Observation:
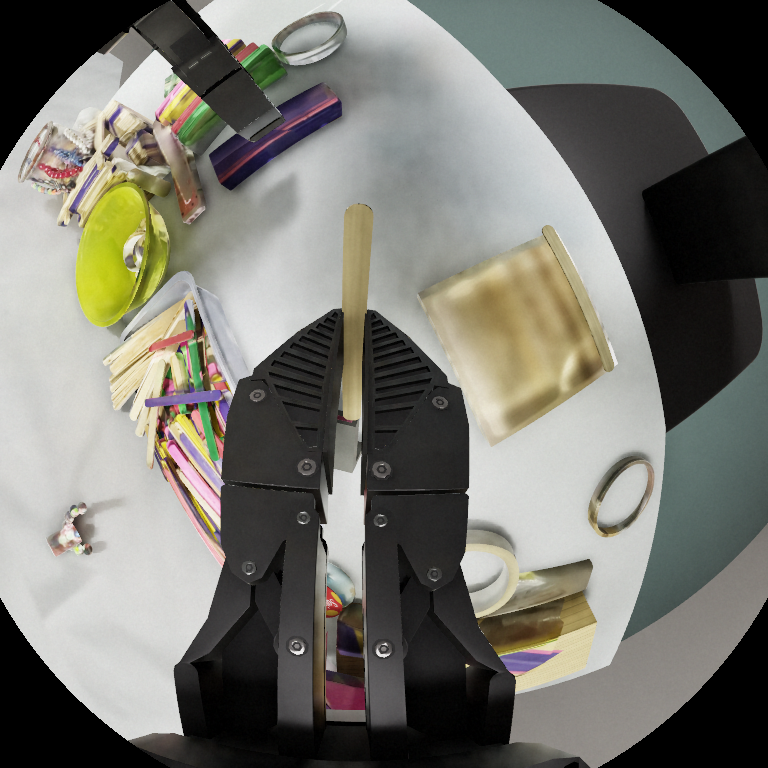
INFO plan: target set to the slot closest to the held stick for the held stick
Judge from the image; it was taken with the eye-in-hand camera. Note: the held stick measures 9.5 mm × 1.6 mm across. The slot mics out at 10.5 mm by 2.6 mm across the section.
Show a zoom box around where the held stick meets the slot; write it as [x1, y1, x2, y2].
[290, 340, 390, 440]
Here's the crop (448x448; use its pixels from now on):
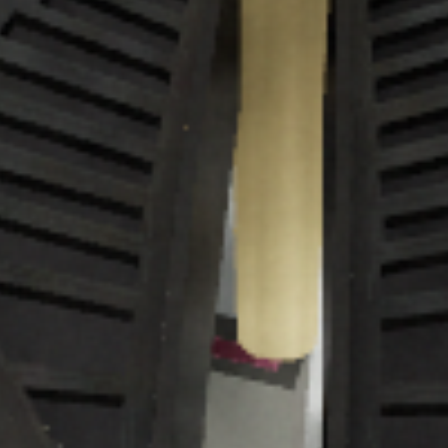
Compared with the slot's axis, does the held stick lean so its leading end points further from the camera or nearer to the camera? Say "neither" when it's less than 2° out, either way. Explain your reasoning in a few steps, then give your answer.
If it were straight, the held stick would be seen about 41° from end-on
It's seen about 37° from end-on
Its back end leans 41 - 37 = 4° nearer to the camera, so its leading end points further from the camera
Answer: further
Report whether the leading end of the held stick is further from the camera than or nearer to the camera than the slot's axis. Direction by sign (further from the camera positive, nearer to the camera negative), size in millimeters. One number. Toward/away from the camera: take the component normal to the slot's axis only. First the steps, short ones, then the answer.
Leading end at (277, 354), slot at (232, 350)
Gap along the axis ≈ 1.0 mm
Pushed straight in, it lands at (277, 359)
Its miss has a component of 7.1 px nearer to the camera
Scale that way ≈ 6.14 px/mm
Offset = 7.1 / 6.14 = 1.2 mm
Answer: -1.2
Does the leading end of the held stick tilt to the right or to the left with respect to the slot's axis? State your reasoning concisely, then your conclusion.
Leading end at (277, 354)
50 mm back along its center line: (283, 32)
If it were straight, that would be at (300, 10)
The difference has a component of 16.3 px to the left
At about 10.44 px/mm, that's 16.3 / 10.44 = 1.6 mm
Its back end leans asin(1.6 / 50) = 2° that way, so its leading end points to the right
Answer: right
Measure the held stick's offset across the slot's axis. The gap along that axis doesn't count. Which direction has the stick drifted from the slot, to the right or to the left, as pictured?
It has drifted to the right.
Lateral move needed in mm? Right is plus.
-5.5 mm
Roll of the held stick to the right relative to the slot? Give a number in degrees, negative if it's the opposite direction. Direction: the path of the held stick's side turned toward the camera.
+12
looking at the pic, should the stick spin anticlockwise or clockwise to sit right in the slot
clockwise
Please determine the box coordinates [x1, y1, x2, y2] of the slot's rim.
[189, 333, 276, 368]
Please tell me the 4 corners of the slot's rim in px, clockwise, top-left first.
(195, 333), (276, 353), (271, 368), (189, 348)
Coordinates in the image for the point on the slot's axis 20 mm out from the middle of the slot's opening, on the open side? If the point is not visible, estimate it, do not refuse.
(236, 232)
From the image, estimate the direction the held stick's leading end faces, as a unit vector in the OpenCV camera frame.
[-0.09, 0.69, 0.72]
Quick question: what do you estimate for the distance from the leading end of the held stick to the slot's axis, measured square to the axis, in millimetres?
5.6 mm
